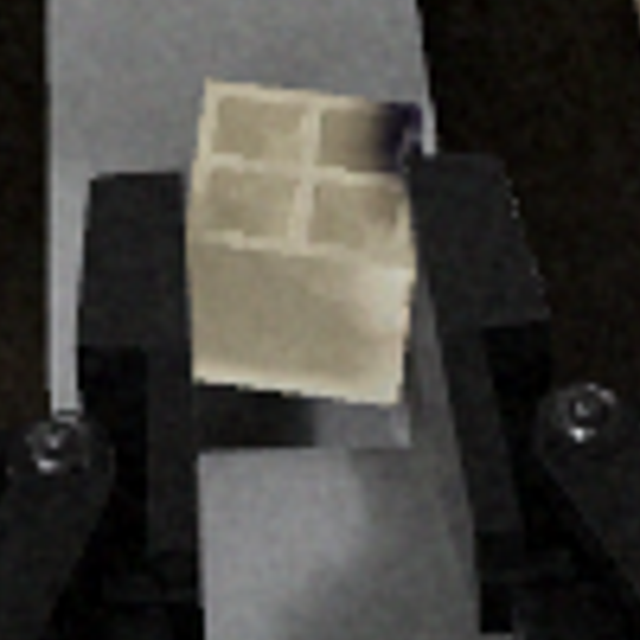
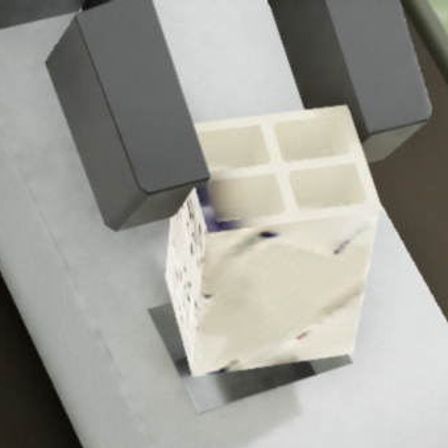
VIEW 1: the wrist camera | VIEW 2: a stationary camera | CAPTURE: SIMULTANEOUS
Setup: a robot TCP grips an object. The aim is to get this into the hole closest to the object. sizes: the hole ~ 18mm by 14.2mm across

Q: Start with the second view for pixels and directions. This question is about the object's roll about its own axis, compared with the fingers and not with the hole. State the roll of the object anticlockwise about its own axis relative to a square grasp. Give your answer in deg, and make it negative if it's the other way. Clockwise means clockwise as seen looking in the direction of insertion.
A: -9
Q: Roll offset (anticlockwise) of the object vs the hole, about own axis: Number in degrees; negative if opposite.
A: -10
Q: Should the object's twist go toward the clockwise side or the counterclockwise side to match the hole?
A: counterclockwise
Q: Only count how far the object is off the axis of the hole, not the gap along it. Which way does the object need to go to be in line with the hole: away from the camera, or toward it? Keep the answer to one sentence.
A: It needs to go away from the camera.
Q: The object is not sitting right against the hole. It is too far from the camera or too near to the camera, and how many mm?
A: Too near to the camera, by 1.4 mm.
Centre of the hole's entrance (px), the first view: (296, 365)
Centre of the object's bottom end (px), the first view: (299, 312)
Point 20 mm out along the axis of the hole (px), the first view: (305, 251)
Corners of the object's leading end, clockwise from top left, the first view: (206, 224), (406, 249), (397, 406), (187, 378)
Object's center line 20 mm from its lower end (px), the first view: (305, 197)
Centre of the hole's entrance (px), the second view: (249, 336)
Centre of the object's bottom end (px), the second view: (259, 313)
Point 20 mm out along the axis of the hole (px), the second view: (264, 223)
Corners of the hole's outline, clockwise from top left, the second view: (146, 309), (299, 262), (353, 363), (198, 412)
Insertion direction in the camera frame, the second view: [-0.13, 0.54, 0.83]
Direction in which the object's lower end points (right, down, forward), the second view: [-0.14, 0.56, 0.82]
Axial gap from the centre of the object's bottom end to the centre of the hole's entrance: 6.4 mm
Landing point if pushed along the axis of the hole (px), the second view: (254, 347)
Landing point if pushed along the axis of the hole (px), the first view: (296, 347)
